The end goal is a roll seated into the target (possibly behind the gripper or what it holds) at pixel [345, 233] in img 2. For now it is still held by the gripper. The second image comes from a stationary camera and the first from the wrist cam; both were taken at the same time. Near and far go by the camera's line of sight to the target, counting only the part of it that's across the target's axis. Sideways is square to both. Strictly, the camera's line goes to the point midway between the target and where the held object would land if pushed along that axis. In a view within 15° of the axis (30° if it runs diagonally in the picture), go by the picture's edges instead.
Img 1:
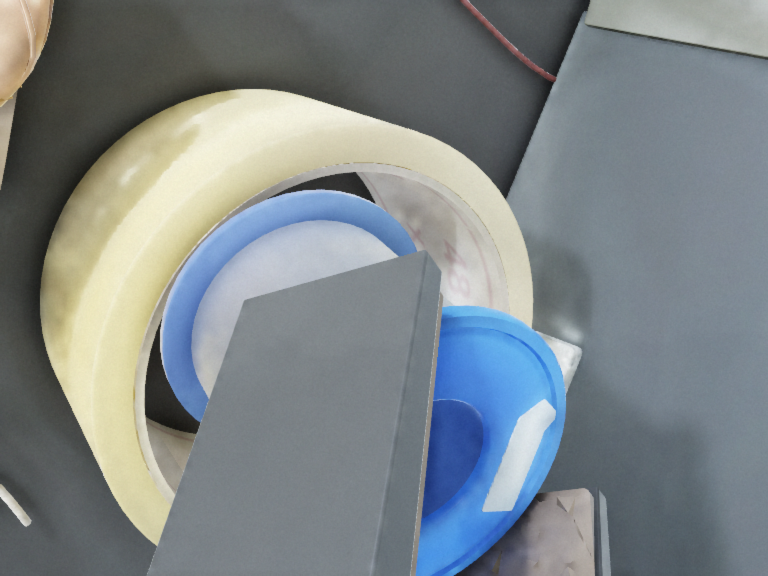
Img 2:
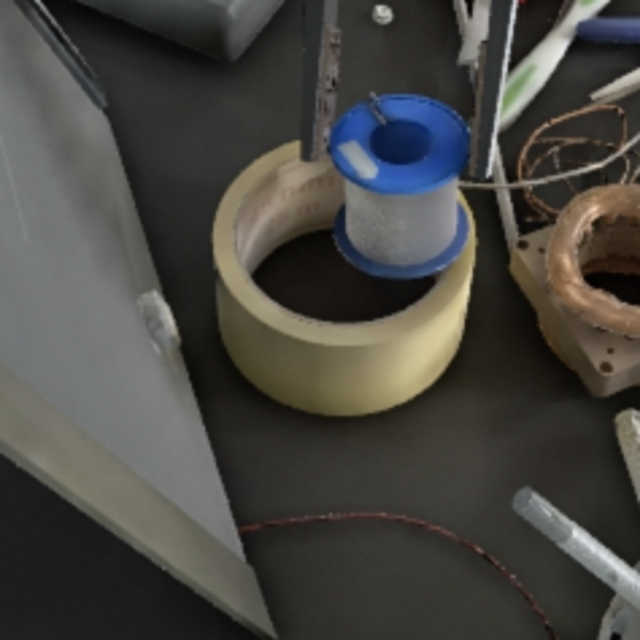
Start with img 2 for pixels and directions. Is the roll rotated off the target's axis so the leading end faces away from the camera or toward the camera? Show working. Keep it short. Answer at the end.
Leading end at (401, 229)
30 mm back along its center line: (401, 170)
If it were straight, that would be at (406, 178)
The difference has a component of 7.5 px away from the camera
At about 2.19 px/mm, that's 7.5 / 2.19 = 3.4 mm
Its back end leans asin(3.4 / 30) = 7° that way, so its leading end points toward the camera
Answer: toward
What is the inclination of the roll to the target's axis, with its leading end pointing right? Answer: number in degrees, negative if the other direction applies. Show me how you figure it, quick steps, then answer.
Leading end at (401, 229)
30 mm back along its center line: (401, 170)
If it were straight, that would be at (406, 178)
The difference has a component of 5.9 px left
At about 2.84 px/mm, that's 5.9 / 2.84 = 2.1 mm
Its back end leans asin(2.1 / 30) = 4° that way, so its leading end points right
Answer: +4
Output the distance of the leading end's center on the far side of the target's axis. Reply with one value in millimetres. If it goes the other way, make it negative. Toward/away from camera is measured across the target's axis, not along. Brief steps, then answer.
Img 2: leading end at (401, 229), target at (345, 233)
Img 1: leading end at (298, 319), target at (343, 368)
Let g be the gap along the axis, d the offset away from img 2's camera, and s the offset to the right in img 2
s ≈ 20.4 mm
In img 2 it looks 2.5 mm out along the axis: 0.6 g + 0.8 d - 0.02 s = 2.5
In img 1 it looks -1.4 mm across the axis (down is positive): 1.0 d + 0.03 s = -1.4
Solving: g = 7.5 mm, d = -2.0 mm
Answer: -2.0
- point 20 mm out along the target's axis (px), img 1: (394, 412)
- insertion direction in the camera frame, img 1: [-0.50, -0.32, 0.81]
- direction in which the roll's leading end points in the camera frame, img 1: [-0.46, -0.44, 0.77]
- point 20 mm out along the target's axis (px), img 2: (347, 200)
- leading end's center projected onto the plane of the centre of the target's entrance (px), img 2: (400, 241)
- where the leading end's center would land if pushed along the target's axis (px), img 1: (281, 305)
